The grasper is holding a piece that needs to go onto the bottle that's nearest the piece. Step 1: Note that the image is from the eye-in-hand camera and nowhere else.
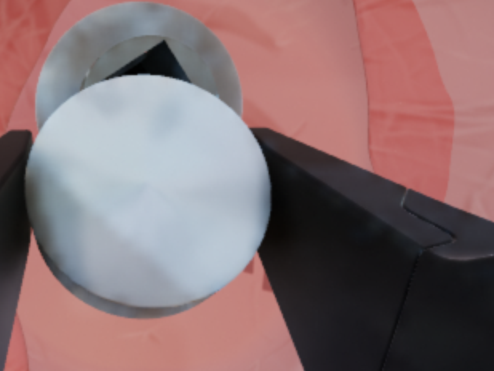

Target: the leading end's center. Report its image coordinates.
(139, 207)
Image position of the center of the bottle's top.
(149, 104)
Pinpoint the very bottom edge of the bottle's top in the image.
(149, 173)
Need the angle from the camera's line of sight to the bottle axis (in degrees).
7
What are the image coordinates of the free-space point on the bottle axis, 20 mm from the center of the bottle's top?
(161, 102)
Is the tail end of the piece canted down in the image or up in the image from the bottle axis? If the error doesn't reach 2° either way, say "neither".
up
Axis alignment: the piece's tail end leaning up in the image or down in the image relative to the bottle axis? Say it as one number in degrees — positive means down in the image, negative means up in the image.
-25
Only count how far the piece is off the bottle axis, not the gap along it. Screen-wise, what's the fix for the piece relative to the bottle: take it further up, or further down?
Take it further up on the screen.
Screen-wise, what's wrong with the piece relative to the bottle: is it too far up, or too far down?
It's too far down on the screen.
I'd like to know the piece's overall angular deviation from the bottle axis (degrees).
25
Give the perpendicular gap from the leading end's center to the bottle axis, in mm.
20.0
